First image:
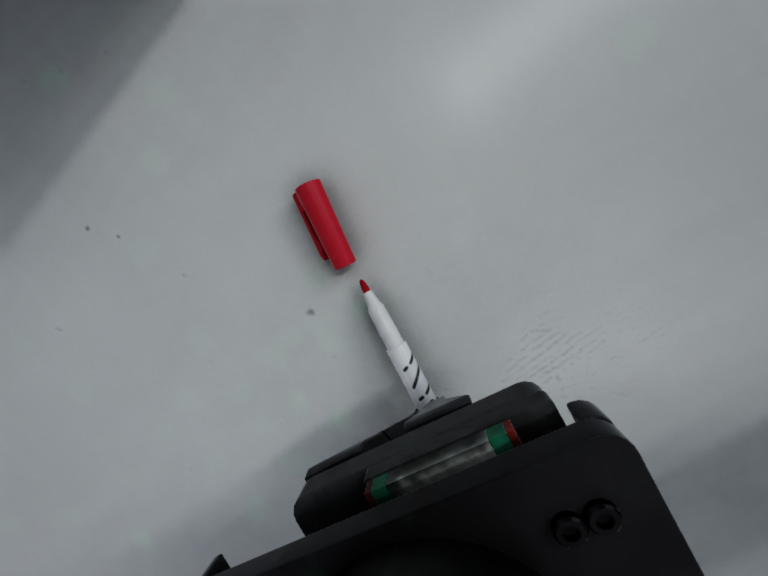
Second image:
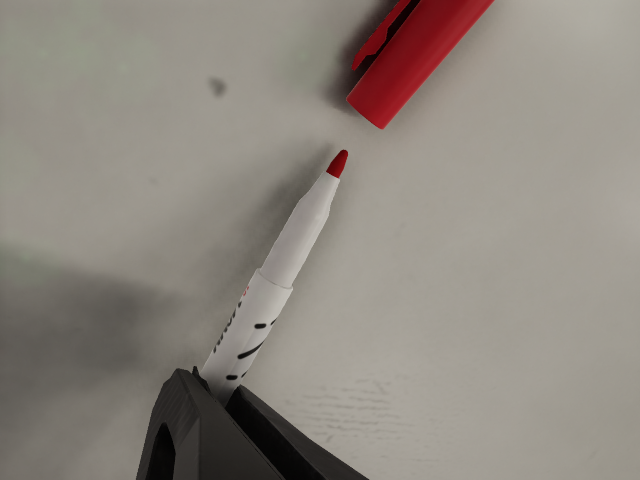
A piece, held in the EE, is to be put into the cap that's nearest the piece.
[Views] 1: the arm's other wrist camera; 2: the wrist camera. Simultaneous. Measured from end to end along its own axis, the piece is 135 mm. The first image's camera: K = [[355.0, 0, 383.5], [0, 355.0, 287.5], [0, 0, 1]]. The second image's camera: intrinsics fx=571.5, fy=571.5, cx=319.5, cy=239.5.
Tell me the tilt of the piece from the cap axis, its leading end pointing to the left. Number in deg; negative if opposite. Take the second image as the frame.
11
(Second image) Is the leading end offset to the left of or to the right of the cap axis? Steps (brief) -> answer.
Leading end at (346, 149), cap at (364, 114)
Gap along the axis ≈ 9.0 mm
Pushed straight in, it lands at (371, 119)
Its miss has a component of 8.3 px to the right
Scale that way ≈ 4.45 px/mm
Offset = 8.3 / 4.45 = 1.9 mm
So: Right
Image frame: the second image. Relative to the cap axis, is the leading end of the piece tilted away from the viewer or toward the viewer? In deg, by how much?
8 degrees away
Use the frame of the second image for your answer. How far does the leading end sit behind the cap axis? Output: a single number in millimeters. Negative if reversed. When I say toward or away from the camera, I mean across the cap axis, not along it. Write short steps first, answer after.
The second image: leading end at (346, 149), cap at (364, 114)
The first image: leading end at (360, 279), cap at (345, 265)
Let g be the gap along the axis, d the offset away from the second image's camera, and s the offset to the right in the second image
s ≈ 1.9 mm
In the second image it looks 8.8 mm out along the axis: 1.0 g - 0.07 d = 8.8
In the first image it looks 3.5 mm across the axis (right is positive): 0.67 d + 0.74 s = 3.5
Solving: g = 9.0 mm, d = 3.1 mm
So: 3.1
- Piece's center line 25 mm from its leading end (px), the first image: (385, 326)
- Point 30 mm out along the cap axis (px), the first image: (372, 322)
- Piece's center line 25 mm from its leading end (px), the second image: (295, 242)
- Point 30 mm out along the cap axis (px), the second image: (282, 214)
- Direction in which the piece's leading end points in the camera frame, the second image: [0.48, -0.86, -0.16]
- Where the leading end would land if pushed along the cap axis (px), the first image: (352, 262)
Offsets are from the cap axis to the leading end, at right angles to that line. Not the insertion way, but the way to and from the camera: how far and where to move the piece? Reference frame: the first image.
1.1 mm closer to the camera
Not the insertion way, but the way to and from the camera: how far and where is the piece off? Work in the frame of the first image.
1.1 mm too far from the camera
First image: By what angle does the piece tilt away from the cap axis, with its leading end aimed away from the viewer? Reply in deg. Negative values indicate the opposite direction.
13
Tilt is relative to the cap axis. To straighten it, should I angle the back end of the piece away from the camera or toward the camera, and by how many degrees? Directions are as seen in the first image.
Away from the camera, 13 degrees
